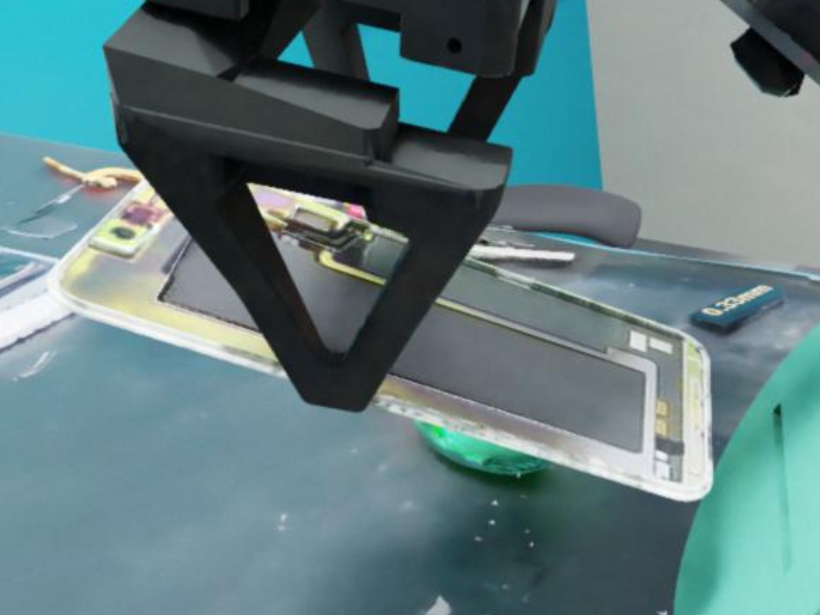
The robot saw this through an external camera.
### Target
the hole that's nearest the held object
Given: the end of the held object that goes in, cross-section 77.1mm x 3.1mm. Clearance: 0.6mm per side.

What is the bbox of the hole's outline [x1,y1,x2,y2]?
[772, 402, 793, 578]
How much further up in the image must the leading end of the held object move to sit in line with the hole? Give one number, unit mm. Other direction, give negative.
-6.3
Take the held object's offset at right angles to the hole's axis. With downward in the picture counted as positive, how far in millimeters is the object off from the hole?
-6.3 mm
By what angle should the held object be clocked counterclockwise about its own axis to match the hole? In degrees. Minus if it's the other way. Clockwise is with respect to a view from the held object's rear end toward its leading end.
2
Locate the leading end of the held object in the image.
(712, 419)
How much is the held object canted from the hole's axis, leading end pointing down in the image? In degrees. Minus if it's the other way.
-8
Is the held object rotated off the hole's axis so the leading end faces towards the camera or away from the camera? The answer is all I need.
Towards
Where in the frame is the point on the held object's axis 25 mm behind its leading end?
(630, 391)
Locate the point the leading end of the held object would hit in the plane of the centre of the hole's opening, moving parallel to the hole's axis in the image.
(784, 457)
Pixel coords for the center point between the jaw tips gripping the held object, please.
(371, 317)
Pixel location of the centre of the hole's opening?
(781, 480)
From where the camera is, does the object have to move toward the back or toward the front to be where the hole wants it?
front
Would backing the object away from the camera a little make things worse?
Yes
